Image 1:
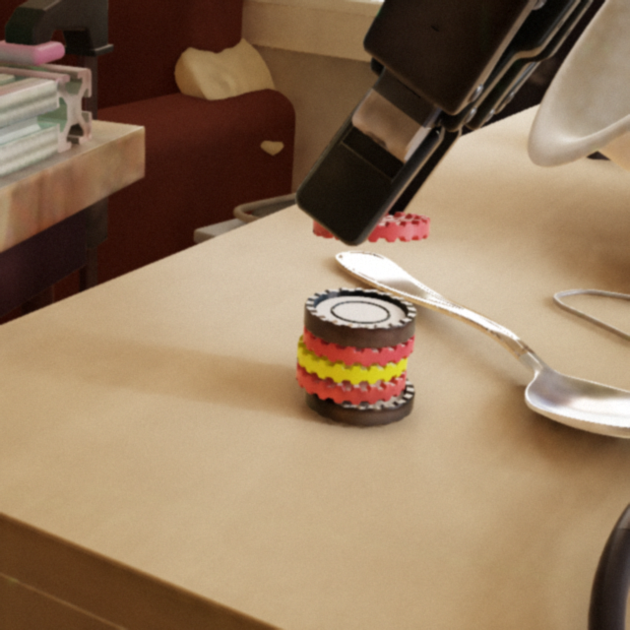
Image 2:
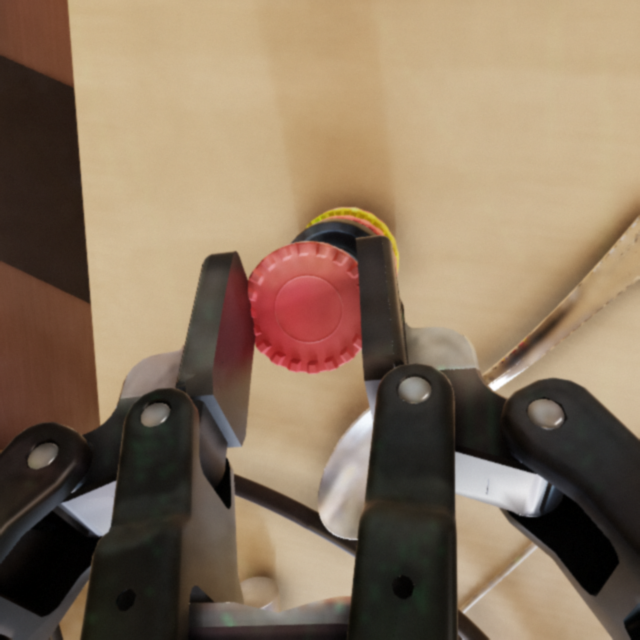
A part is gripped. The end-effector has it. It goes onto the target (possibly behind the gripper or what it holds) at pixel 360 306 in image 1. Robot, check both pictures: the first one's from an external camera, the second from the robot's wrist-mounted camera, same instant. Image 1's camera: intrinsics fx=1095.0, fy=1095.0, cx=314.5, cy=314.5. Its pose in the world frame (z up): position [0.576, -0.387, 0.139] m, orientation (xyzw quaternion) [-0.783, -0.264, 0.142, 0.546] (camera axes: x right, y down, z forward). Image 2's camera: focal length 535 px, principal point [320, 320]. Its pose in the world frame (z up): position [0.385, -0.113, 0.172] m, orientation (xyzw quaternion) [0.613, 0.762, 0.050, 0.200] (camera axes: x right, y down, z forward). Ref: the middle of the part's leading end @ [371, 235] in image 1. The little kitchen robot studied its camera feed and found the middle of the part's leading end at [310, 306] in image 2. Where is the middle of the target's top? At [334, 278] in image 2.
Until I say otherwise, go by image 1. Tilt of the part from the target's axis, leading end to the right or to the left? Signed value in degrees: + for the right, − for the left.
3
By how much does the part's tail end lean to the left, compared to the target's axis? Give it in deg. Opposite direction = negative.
3
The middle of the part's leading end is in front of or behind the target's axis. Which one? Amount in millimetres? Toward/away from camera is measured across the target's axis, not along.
in front, 1.5 mm
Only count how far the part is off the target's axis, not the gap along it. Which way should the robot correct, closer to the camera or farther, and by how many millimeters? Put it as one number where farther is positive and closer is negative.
+1.5 mm
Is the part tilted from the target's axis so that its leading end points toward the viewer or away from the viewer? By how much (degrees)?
toward, 10°
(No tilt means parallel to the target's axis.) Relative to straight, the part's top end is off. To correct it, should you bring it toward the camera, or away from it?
toward
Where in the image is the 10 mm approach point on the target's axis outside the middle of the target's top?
[363, 273]
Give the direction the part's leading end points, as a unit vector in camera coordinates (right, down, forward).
[-0.02, 0.98, 0.19]
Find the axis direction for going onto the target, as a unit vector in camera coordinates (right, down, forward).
[-0.07, 0.93, 0.36]
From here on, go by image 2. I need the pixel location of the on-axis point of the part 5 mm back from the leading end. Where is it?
[307, 310]
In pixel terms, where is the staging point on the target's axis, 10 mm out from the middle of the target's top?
[325, 287]
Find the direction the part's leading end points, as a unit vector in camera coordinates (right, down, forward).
[0.10, -0.22, 0.97]
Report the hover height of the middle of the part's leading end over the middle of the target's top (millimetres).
21.7 mm
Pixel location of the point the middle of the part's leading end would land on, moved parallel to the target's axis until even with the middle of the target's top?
[330, 283]
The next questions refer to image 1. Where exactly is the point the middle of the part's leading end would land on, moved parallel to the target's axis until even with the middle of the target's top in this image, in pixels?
[364, 308]
